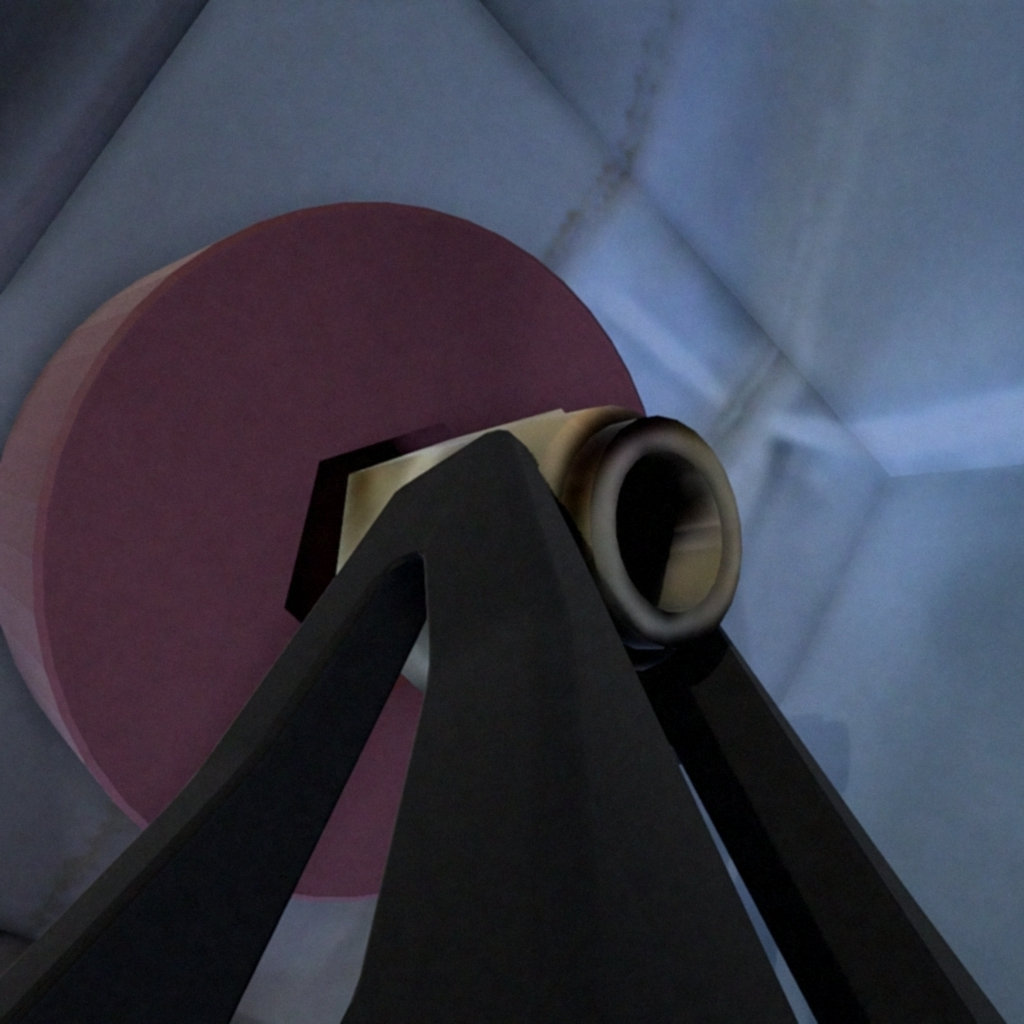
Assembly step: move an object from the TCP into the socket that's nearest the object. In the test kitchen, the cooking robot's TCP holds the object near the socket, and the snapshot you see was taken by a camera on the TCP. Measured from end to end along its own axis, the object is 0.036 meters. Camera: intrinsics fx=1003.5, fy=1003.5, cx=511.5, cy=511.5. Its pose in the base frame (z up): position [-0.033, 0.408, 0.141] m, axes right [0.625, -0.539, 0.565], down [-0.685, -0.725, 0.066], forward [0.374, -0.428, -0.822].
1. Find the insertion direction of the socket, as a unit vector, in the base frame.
[0.00, 0.00, -1.00]

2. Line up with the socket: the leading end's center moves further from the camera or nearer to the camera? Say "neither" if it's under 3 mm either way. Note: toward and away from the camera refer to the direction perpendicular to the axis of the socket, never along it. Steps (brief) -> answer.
Leading end at [435, 562], socket at [412, 557]
Gap along the axis ≈ 6.0 mm
Pushed straight in, it lands at [411, 557]
Its miss has a component of 1.4 px nearer to the camera
Scale that way ≈ 7.18 px/mm
Offset = 1.4 / 7.18 = 0.2 mm
Answer: neither

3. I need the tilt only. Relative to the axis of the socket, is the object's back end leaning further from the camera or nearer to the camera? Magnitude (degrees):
5 deg further

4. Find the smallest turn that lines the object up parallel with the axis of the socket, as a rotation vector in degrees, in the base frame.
[3, -12, 0]

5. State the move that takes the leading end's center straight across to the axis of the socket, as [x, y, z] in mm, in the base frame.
[0.1, -0.1, 0.0]

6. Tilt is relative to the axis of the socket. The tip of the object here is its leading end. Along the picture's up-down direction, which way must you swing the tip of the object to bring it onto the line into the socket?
Upward
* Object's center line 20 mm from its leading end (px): [553, 546]
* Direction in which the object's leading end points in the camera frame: [-0.66, 0.12, 0.74]
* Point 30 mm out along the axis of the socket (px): [561, 589]
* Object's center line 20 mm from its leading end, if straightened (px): [535, 584]
